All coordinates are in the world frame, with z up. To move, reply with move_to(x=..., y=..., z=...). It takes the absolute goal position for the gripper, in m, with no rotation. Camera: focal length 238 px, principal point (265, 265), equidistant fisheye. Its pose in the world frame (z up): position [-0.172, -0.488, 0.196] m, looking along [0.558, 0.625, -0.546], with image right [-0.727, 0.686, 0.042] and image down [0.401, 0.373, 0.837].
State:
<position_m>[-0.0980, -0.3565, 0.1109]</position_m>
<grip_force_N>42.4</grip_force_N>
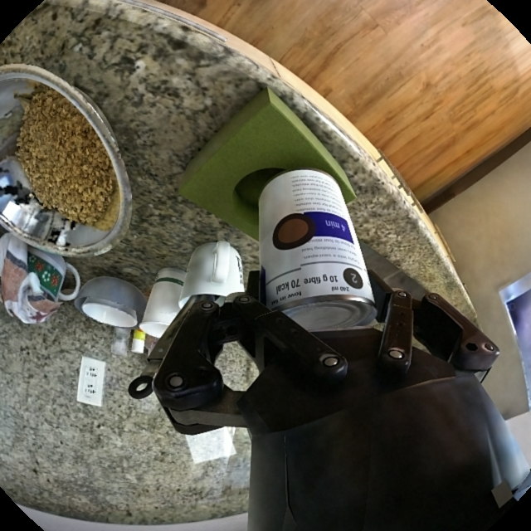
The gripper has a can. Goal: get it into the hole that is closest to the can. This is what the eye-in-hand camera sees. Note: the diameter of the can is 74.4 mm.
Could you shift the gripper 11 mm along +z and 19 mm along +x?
move_to(x=-0.0790, y=-0.3565, z=0.1219)
